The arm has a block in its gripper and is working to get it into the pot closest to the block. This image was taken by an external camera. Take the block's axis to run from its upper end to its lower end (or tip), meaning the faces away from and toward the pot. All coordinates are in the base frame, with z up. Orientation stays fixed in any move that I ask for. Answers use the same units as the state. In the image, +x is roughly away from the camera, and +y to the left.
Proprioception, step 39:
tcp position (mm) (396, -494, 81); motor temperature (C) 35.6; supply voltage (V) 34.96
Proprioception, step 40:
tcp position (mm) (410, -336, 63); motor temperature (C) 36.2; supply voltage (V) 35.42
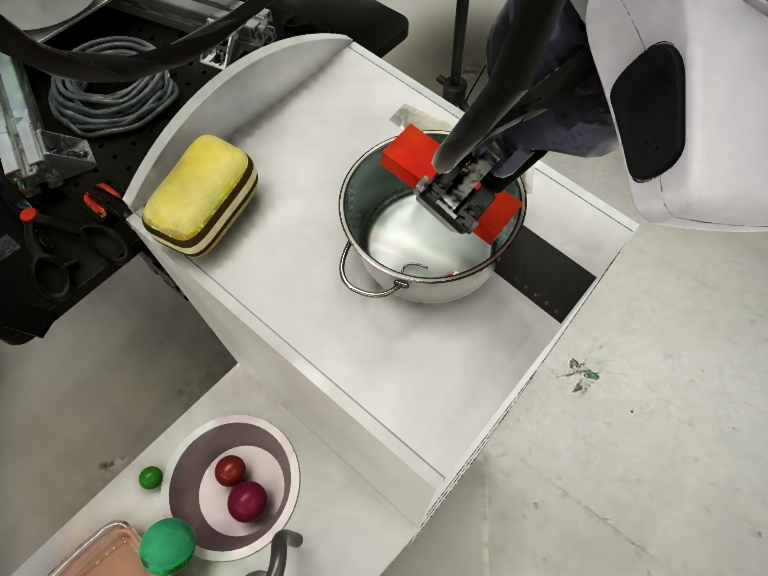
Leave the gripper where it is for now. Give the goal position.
(410, -336, 63)
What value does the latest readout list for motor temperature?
36.2 C
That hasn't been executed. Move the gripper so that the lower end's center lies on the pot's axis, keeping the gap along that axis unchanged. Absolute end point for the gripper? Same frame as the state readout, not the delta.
(408, -327, 63)
